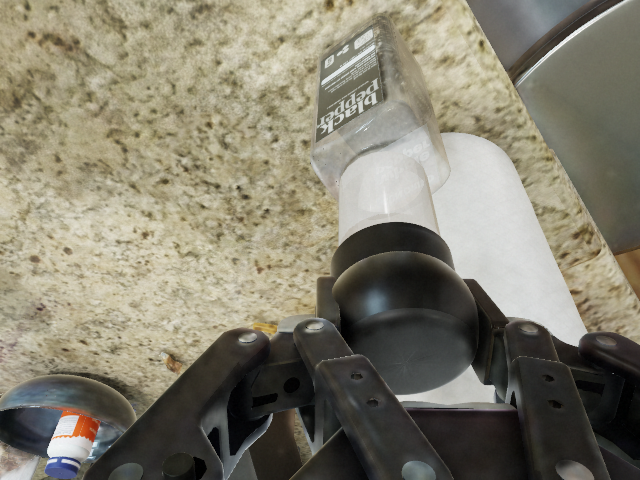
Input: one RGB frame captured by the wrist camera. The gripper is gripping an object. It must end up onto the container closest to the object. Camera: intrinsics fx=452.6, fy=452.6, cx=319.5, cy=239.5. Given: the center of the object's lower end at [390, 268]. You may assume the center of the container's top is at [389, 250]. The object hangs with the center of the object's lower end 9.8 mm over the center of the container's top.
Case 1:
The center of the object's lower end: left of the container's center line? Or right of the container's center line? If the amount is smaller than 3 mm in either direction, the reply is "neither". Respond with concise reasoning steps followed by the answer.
Leading end at [390, 268], container at [389, 250]
Gap along the axis ≈ 9.8 mm
Pushed straight on, it lands at [388, 250]
Its miss has a component of 1.1 px left
Scale that way ≈ 2.47 px/mm
Offset = 1.1 / 2.47 = 0.4 mm
Final answer: neither
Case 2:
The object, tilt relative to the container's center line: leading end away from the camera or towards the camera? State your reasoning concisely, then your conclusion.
Leading end at [390, 268]
30 mm back along its center line: [399, 329]
If it were straight, that would be at [397, 333]
The difference has a component of 3.3 px towards the camera
At about 1.63 px/mm, that's 3.3 / 1.63 = 2.0 mm
Its tail end leans asin(2.0 / 30) = 4° that way, so its leading end points away from the camera
Final answer: away
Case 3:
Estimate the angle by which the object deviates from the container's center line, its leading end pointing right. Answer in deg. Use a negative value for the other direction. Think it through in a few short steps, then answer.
Leading end at [390, 268]
30 mm back along its center line: [399, 329]
If it were straight, that would be at [397, 333]
The difference has a component of 3.0 px right
At about 2.93 px/mm, that's 3.0 / 2.93 = 1.0 mm
Its tail end leans asin(1.0 / 30) = 2° that way, so its leading end points left
Final answer: -2
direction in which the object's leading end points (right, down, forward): [0.01, -0.65, 0.76]
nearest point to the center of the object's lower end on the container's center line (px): [391, 268]
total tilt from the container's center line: 4 deg
